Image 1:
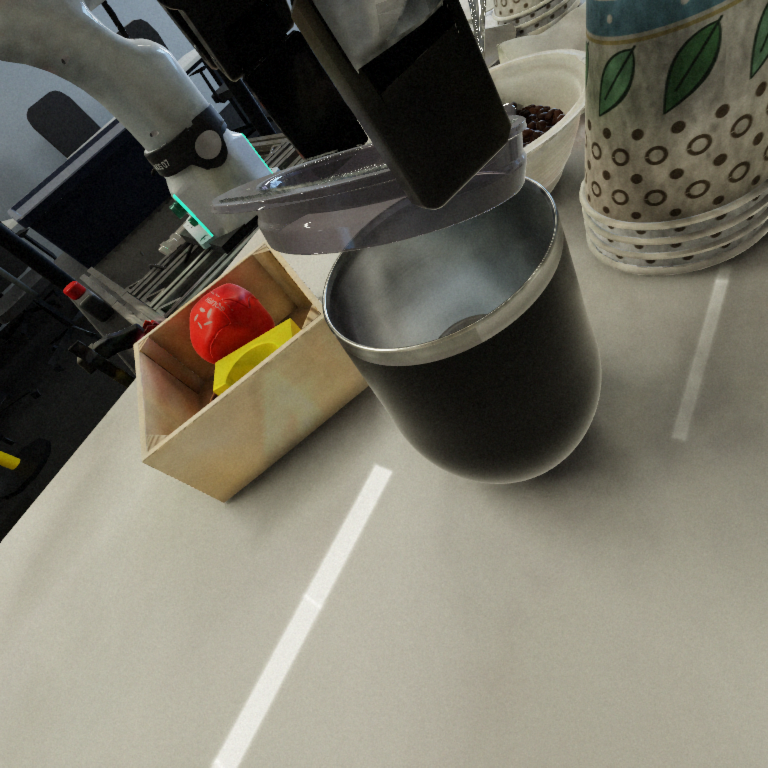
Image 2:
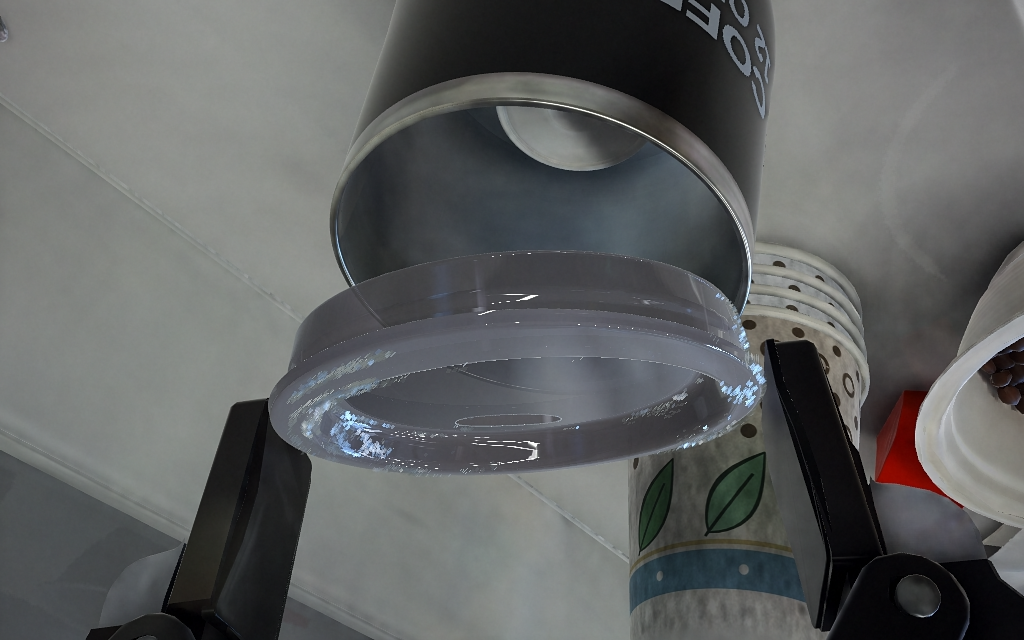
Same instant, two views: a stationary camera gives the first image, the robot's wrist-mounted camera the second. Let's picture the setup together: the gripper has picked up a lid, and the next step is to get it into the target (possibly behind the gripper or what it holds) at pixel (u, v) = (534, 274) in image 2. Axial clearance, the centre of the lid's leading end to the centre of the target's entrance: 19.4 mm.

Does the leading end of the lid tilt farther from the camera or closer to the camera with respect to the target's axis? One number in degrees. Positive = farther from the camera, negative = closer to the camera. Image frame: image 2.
-16
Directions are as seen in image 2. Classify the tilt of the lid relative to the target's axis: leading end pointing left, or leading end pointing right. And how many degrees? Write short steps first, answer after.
Leading end at (516, 342)
10 mm back along its center line: (520, 398)
If it were straight, that would be at (506, 390)
The difference has a component of 15.7 px right
At about 6.08 px/mm, that's 15.7 / 6.08 = 2.6 mm
Its tail end leans asin(2.6 / 10) = 15° that way, so its leading end points left
Final answer: 15 degrees left
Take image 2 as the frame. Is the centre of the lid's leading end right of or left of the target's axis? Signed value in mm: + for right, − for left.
-0.6
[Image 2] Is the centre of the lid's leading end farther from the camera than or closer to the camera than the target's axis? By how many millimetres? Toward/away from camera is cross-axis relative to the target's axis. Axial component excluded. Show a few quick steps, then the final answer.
Image 2: leading end at (516, 342), target at (534, 274)
Image 1: leading end at (389, 209), target at (426, 252)
Let g be the gap along the axis, d the offset away from image 2's camera, and s the offset to the right in image 2
s ≈ -0.6 mm
In image 2 it looks 11.9 mm out along the axis: 0.75 g + 0.66 d = 11.9
In image 1 it looks -4.0 mm across the axis (right is positive): 1.0 d + 0.01 s = -4.0
Solving: g = 19.4 mm, d = -4.0 mm
Final answer: 4.0 mm closer
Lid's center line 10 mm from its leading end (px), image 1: (382, 171)
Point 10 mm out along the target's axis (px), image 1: (414, 227)
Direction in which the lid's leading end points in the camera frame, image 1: [0.22, 0.81, 0.54]
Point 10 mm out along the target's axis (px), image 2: (525, 314)
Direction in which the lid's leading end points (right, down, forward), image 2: [-0.06, -0.93, 0.36]
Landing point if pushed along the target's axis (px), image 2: (534, 259)
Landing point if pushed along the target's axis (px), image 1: (416, 259)
